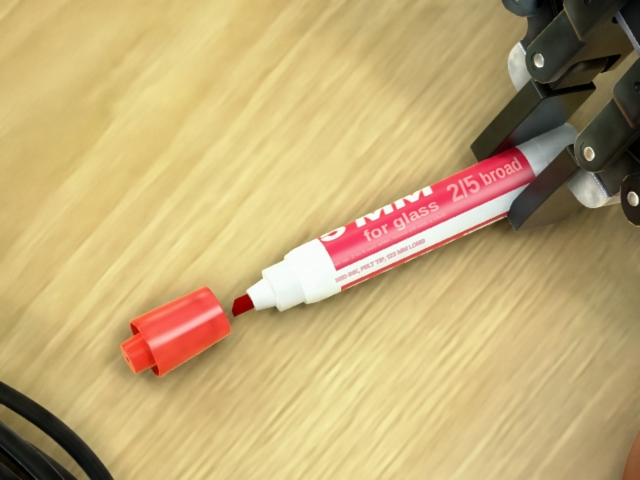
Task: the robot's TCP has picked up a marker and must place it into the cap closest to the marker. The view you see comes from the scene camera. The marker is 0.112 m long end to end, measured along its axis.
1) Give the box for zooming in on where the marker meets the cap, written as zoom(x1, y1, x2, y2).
zoom(170, 250, 310, 390)
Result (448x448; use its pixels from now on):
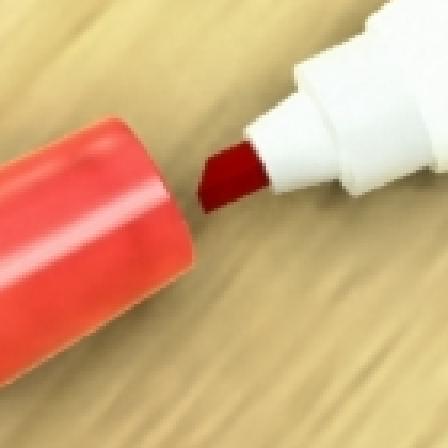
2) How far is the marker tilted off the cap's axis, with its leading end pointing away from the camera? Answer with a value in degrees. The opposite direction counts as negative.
+3
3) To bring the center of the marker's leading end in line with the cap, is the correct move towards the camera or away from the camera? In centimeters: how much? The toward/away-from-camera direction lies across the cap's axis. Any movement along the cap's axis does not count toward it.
0.18 cm towards
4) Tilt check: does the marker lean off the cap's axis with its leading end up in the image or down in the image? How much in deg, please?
4 degrees up
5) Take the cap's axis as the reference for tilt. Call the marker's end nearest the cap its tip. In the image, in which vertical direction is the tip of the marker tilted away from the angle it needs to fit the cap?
Up
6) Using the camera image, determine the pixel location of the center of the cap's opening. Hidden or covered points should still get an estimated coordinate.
[153, 191]
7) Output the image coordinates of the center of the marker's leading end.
[195, 197]
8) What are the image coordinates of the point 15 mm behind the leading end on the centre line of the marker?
[349, 126]
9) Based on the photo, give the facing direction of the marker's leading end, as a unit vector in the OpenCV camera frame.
[-0.90, 0.41, -0.17]
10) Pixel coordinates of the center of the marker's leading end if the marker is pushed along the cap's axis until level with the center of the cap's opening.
[162, 215]
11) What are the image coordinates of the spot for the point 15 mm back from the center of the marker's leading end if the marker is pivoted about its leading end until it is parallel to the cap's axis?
[342, 116]
